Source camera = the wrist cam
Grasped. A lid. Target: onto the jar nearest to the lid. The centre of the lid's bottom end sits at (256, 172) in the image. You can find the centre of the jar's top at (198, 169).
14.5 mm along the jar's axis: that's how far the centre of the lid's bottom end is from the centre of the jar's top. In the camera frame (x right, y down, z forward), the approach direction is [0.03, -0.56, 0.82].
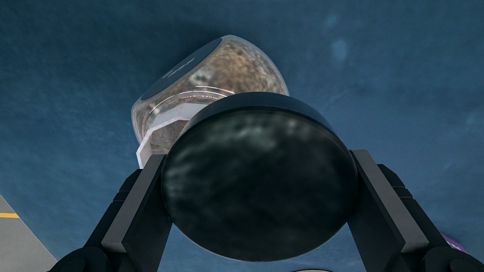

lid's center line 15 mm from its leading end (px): (257, 200)
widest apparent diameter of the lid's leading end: 170 px
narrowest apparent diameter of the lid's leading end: 140 px
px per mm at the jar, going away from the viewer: 1.6
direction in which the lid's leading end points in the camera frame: [0.04, -0.46, 0.89]
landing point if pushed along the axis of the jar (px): (256, 149)
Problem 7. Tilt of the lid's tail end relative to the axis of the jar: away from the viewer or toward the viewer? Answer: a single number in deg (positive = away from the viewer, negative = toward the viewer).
-7.0
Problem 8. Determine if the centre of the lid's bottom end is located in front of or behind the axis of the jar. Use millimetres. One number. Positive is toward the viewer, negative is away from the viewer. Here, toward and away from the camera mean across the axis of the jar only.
+16
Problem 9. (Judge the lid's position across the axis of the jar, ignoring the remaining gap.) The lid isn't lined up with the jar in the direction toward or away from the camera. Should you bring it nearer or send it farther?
Farther
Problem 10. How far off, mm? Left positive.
-24 mm
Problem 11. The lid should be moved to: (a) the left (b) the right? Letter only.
a
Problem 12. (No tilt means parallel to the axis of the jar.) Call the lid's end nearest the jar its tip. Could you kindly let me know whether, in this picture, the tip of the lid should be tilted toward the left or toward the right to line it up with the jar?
The tip should be tilted toward the left.
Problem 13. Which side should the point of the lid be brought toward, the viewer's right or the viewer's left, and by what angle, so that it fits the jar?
The viewer's left, 1.5°
